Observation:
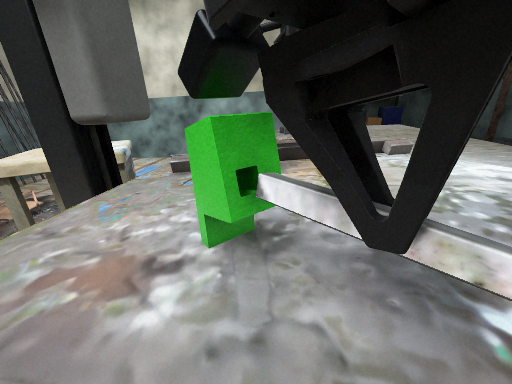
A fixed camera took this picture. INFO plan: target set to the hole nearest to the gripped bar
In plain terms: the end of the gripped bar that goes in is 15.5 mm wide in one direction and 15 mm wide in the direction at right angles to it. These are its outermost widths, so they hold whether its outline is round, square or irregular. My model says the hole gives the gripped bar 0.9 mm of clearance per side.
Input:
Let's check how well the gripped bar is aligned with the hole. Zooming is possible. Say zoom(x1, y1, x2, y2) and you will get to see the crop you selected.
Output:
zoom(180, 80, 340, 240)
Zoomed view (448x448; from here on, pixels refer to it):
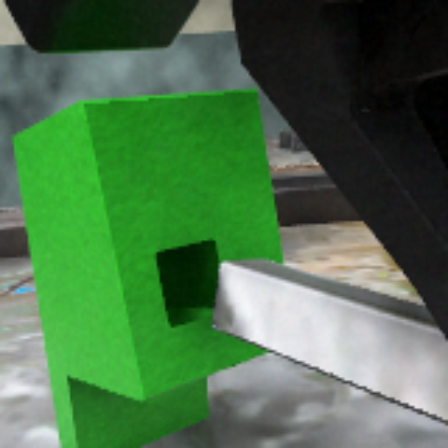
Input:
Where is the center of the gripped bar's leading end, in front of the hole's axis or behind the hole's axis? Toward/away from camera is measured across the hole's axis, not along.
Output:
Behind
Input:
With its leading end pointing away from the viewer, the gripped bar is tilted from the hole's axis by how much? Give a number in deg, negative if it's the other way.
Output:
-12
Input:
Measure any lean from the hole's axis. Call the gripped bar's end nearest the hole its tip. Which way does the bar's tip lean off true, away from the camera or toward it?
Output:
Toward
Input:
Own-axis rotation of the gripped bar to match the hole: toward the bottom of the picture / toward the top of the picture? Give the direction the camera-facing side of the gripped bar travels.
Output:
Down
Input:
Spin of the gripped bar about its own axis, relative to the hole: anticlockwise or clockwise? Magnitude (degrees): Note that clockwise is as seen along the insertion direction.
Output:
Clockwise, 11°
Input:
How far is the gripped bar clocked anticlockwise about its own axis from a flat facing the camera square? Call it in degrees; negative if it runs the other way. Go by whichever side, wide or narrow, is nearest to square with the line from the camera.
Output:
17
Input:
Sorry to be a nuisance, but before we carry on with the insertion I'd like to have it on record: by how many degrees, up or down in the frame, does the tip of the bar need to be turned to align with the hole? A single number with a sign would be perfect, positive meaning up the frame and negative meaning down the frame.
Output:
-14°
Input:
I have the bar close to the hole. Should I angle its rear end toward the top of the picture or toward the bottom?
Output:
Top
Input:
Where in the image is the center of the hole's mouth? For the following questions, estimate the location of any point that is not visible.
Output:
x=192, y=282
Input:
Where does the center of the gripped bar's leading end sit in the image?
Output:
x=236, y=292
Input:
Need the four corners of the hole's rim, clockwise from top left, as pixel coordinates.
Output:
x=154, y=252, x=215, y=238, x=227, y=310, x=169, y=328
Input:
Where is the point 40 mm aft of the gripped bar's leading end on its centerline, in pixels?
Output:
x=398, y=350
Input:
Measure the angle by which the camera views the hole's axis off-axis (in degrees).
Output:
34°
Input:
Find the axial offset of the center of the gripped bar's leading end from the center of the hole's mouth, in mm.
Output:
8 mm
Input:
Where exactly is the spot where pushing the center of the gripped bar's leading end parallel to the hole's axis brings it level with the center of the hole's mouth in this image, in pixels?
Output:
x=214, y=291
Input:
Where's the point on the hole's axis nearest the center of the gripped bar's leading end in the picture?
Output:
x=214, y=283
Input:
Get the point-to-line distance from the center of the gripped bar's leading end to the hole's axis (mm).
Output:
6 mm
